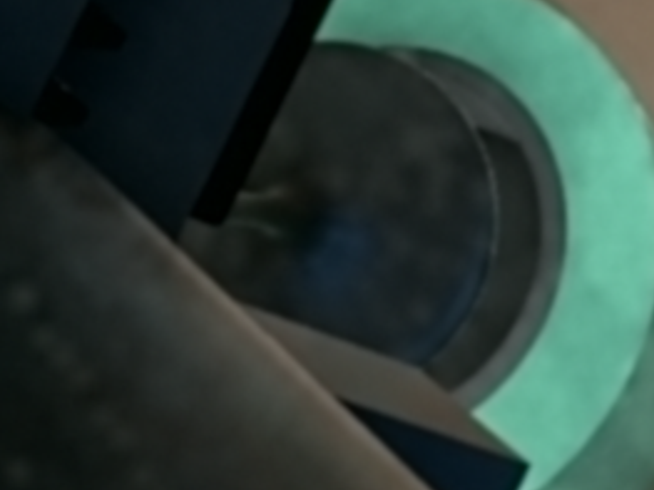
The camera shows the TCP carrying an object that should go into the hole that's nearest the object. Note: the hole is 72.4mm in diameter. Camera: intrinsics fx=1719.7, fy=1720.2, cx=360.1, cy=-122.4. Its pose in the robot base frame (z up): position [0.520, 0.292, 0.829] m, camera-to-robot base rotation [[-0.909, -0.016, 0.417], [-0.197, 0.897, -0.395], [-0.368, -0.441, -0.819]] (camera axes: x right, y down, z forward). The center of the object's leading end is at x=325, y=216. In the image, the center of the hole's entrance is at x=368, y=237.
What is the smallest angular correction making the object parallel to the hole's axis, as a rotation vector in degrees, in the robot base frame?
[14, 8, 0]
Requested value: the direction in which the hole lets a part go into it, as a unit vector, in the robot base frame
[0.00, 0.00, -1.00]
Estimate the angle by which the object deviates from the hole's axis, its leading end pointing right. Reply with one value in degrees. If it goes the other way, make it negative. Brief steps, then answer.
Leading end at x=325, y=216
30 mm back along its center line: x=277, y=212
If it were straight, that would be at x=262, y=170
The difference has a component of 13.6 px right
At about 5.05 px/mm, that's 13.6 / 5.05 = 2.7 mm
Its rear end leans asin(2.7 / 30) = 5° that way, so its leading end points left
Final answer: -5
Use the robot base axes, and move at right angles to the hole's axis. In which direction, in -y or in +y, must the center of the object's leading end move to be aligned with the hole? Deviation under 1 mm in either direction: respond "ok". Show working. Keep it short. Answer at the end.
Move right ≈ 4.1 mm, along [-0.98, -0.21, 0.00]
Move down in the image ≈ 1.1 mm, along [-0.21, 0.98, 0.00]
y: 4.1 × -0.21 + 1.1 × 0.98 = 0.2 mm
Final answer: ok
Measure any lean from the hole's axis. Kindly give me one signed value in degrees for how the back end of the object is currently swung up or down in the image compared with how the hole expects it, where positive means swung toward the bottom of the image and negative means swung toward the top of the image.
+15°
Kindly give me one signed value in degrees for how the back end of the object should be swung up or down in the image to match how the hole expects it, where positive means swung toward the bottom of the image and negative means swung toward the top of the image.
-15°
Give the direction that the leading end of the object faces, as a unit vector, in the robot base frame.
[0.14, -0.23, -0.96]
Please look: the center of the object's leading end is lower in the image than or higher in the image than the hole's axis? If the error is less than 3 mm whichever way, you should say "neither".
neither
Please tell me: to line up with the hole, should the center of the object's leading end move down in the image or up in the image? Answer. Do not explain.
down
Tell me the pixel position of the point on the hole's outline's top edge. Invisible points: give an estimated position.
x=368, y=70
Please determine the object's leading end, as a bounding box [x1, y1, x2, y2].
[162, 42, 497, 398]
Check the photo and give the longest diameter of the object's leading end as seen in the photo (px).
357
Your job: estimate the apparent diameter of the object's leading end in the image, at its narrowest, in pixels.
334
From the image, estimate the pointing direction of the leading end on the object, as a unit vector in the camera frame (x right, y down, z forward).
[0.27, 0.21, 0.94]
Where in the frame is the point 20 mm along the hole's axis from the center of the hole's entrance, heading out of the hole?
x=331, y=209
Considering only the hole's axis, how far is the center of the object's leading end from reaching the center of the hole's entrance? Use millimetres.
12.9 mm
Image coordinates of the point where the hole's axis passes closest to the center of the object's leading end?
x=344, y=219
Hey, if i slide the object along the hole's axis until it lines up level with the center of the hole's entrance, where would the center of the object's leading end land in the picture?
x=350, y=234
